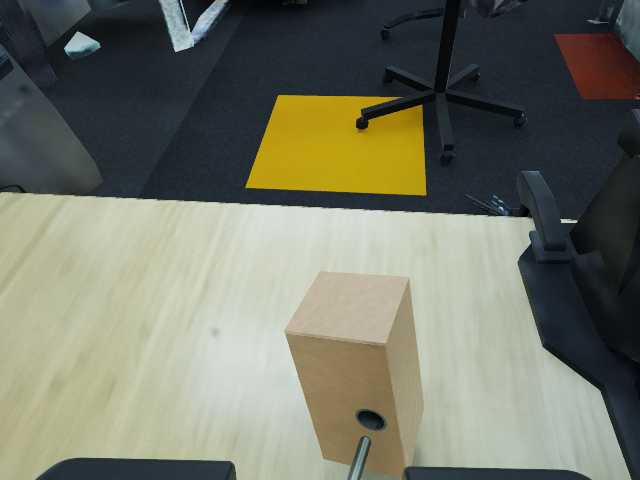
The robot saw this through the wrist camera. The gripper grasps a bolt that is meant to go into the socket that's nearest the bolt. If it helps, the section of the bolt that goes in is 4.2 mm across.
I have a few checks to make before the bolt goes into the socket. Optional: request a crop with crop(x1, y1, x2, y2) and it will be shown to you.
crop(310, 370, 420, 480)
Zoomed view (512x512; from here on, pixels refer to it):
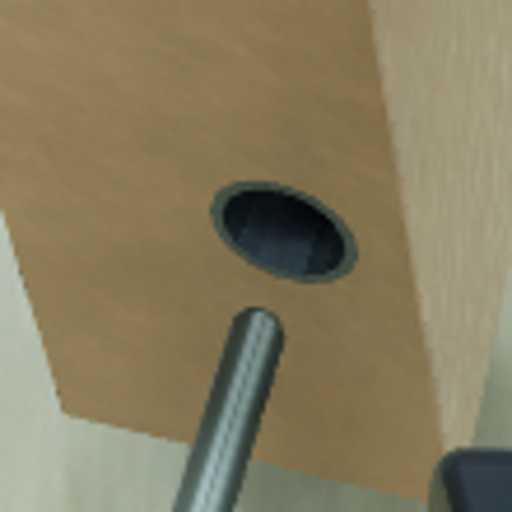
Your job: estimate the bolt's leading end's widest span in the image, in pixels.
57
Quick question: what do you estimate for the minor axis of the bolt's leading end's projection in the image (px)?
27
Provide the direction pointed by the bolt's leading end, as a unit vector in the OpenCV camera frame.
[0.35, -0.60, 0.72]
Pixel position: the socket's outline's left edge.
(222, 208)
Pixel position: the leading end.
(262, 318)
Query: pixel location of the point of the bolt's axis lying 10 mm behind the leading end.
(224, 441)
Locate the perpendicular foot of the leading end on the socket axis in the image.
(254, 320)
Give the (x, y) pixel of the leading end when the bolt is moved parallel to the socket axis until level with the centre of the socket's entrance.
(290, 231)
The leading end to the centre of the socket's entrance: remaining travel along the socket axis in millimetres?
8 mm
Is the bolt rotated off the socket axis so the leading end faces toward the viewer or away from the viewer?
toward
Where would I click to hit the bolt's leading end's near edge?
(266, 305)
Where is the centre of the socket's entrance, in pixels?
(283, 232)
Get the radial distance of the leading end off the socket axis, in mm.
1
